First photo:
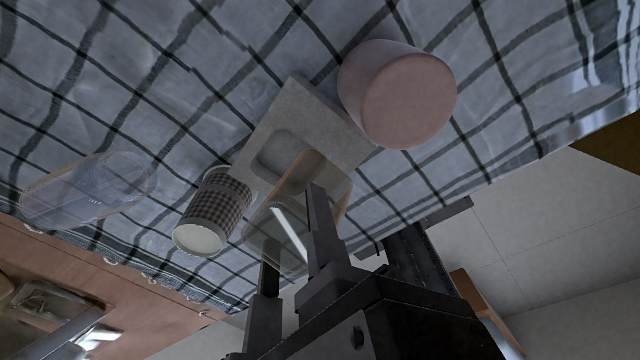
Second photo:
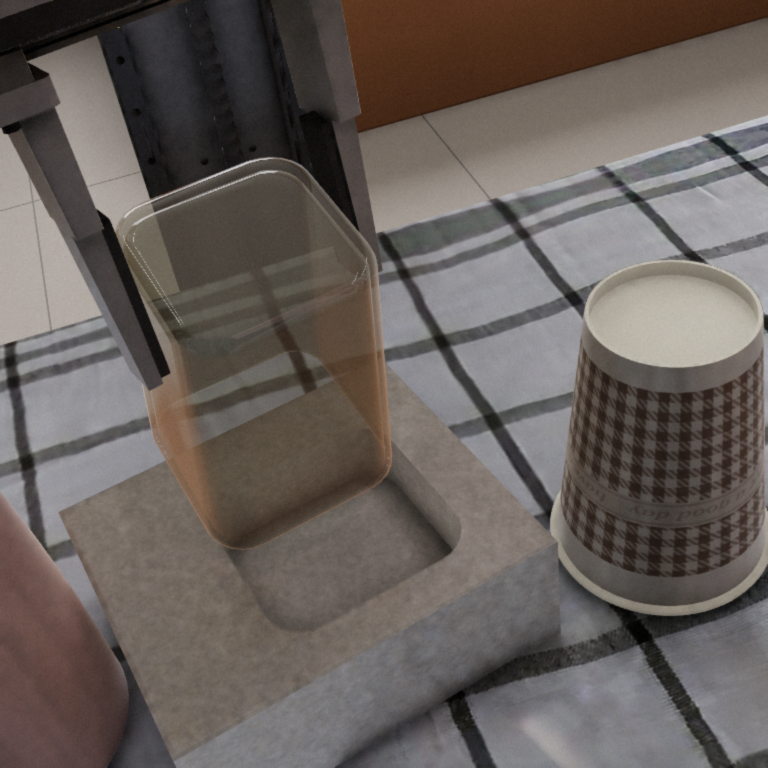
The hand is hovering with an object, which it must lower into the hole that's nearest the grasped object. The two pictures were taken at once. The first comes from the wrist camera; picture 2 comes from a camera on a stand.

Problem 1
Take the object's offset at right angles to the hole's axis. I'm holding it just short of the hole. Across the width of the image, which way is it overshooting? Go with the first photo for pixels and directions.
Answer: To the right.
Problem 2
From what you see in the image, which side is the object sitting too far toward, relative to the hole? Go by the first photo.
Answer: The right
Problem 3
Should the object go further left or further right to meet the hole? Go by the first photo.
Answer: left
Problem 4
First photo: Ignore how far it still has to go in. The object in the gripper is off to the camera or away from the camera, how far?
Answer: Away from the camera, 13.0 mm.
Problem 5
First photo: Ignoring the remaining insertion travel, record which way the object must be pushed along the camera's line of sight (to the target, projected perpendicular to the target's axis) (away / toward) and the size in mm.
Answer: Toward, 13.0 mm
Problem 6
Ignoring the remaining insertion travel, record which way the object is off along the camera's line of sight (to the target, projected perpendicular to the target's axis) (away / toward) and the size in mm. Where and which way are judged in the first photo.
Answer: Away, 13.0 mm
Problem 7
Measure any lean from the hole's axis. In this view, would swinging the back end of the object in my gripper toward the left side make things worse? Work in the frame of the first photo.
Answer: Yes
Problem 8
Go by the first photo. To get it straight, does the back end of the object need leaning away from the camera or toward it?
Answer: Away from the camera
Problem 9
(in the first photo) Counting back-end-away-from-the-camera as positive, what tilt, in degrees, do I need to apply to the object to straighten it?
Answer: 6 degrees
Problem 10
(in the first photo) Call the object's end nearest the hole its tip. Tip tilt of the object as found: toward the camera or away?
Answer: As found, the tip is tilted 6° away from the camera.
